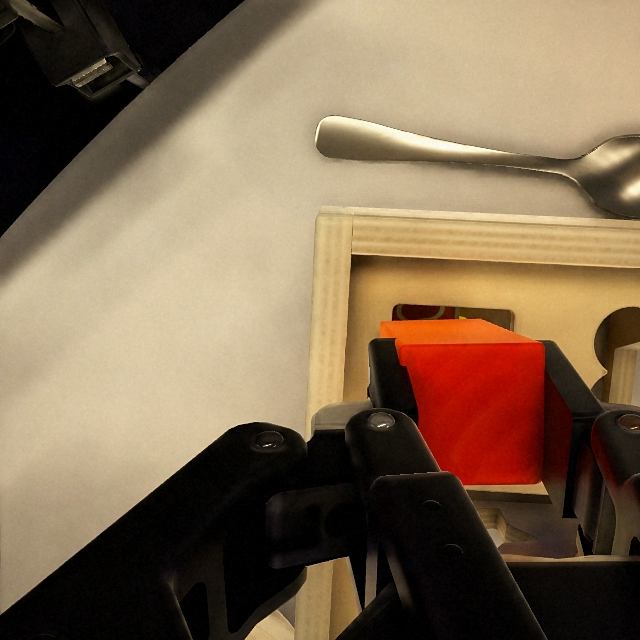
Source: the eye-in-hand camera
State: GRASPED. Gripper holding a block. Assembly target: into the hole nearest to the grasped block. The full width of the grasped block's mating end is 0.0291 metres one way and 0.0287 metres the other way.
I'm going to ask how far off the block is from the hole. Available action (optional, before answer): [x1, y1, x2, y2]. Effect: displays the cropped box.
[280, 290, 560, 570]
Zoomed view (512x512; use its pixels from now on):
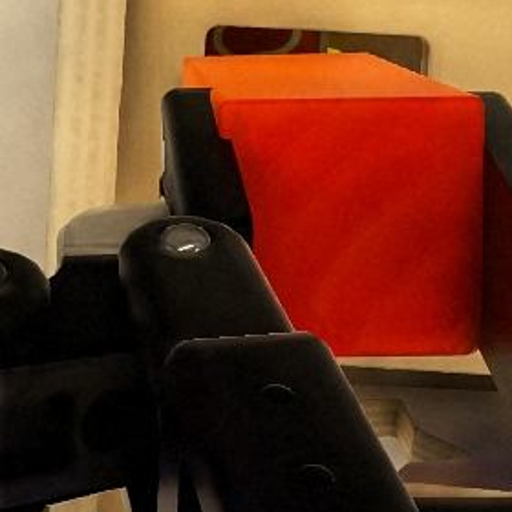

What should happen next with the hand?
Swing the block's rear end 4.9 deg toward the bottom of the picture, pivoting on its leading end. Roll it 5.0 deg clockwise, as seen from its rear end. Move the block 5.8 mm to the right. Then slide it straight in.

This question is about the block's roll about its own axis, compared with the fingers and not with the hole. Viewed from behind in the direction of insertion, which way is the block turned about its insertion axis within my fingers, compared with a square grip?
Anticlockwise

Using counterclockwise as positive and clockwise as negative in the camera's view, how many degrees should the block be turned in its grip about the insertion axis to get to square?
-1.8°

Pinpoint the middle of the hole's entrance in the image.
(309, 140)

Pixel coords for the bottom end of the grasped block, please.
(278, 148)

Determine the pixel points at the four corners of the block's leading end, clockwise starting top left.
(181, 56), (371, 50), (374, 239), (186, 245)

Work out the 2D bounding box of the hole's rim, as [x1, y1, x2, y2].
[191, 24, 430, 253]

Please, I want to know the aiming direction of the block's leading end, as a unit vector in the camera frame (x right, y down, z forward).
[0.01, -0.08, 1.00]

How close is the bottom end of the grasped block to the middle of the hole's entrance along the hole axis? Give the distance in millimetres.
6.5 mm

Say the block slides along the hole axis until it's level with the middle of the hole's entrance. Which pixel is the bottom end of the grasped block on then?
(272, 139)

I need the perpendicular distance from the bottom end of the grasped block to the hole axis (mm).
5.8 mm
